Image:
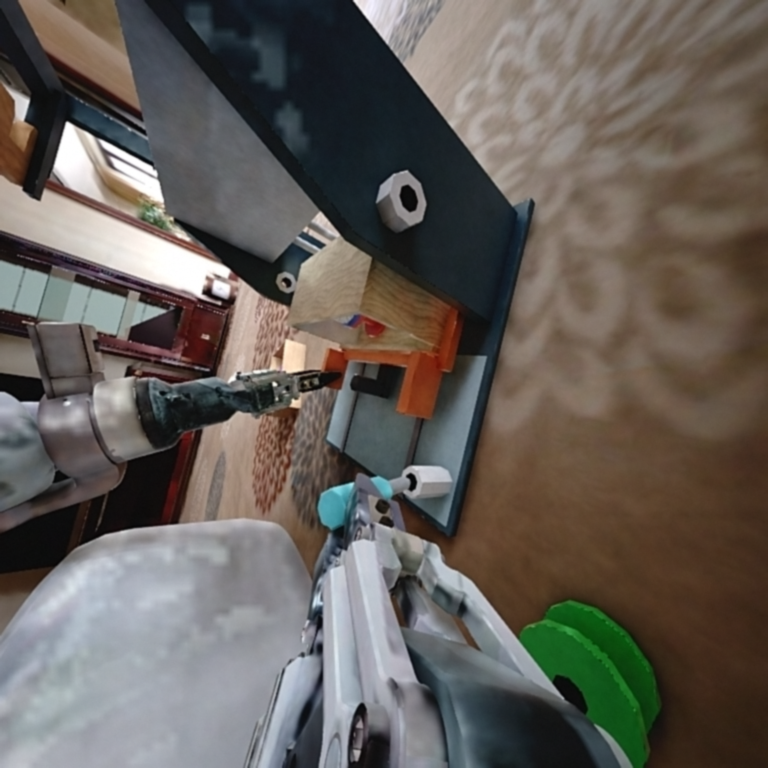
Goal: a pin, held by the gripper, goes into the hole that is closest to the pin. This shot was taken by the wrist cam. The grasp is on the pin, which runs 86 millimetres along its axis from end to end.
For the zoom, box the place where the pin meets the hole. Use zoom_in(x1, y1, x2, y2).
zoom_in(340, 420, 440, 520)
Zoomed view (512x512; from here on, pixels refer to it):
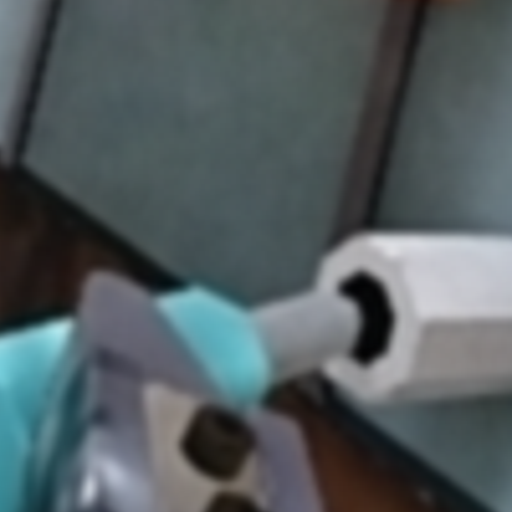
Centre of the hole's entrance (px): (362, 317)
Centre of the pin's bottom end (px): (345, 318)
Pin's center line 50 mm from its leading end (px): (162, 383)
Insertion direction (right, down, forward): [0.78, 0.21, 0.60]
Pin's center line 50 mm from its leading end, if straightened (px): (56, 326)
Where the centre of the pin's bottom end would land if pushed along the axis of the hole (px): (370, 318)
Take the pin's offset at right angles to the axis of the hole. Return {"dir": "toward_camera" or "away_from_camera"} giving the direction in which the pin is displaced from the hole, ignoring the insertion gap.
{"dir": "toward_camera"}
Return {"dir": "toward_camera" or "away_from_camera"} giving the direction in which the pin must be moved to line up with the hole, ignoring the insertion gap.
{"dir": "away_from_camera"}
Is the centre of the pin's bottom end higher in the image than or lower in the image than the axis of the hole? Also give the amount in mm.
Lower, 0.1 mm
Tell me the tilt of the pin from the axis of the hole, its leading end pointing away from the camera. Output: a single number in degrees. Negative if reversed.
21
